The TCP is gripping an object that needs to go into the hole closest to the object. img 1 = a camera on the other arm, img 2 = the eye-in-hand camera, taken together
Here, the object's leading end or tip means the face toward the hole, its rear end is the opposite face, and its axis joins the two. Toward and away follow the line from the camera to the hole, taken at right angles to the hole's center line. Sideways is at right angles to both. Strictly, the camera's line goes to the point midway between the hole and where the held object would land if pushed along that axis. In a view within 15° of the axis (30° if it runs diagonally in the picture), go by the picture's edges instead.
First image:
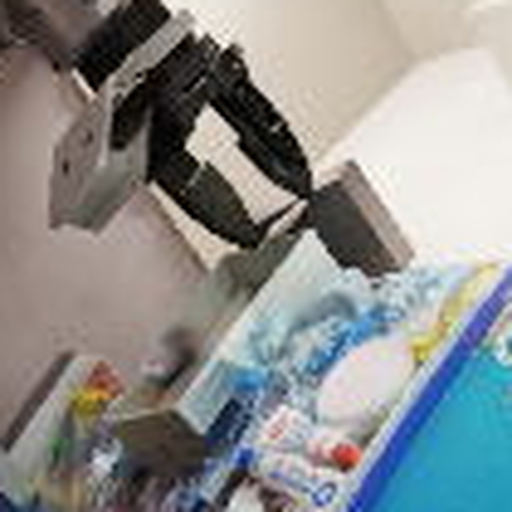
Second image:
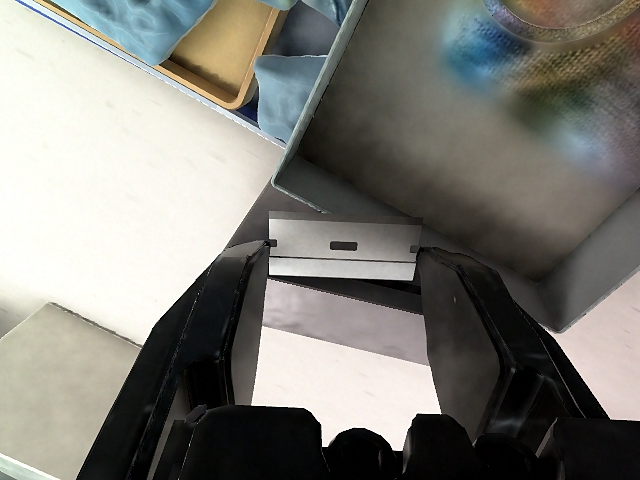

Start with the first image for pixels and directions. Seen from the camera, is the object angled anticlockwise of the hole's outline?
Yes

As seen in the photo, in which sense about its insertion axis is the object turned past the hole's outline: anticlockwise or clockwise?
anticlockwise

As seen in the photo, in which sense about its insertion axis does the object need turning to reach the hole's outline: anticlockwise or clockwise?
clockwise

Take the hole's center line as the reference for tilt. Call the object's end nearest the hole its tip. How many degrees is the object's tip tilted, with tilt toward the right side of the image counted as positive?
-3°

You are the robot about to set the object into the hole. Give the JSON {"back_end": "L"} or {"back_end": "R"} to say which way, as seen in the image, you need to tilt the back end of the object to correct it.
{"back_end": "L"}

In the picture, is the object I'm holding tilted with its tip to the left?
Yes

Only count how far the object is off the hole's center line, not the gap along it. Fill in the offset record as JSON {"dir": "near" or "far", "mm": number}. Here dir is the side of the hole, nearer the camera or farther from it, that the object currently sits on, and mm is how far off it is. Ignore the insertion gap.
{"dir": "near", "mm": 17}

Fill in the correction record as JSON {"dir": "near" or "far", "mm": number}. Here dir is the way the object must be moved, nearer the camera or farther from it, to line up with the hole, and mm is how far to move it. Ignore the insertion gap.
{"dir": "far", "mm": 17}
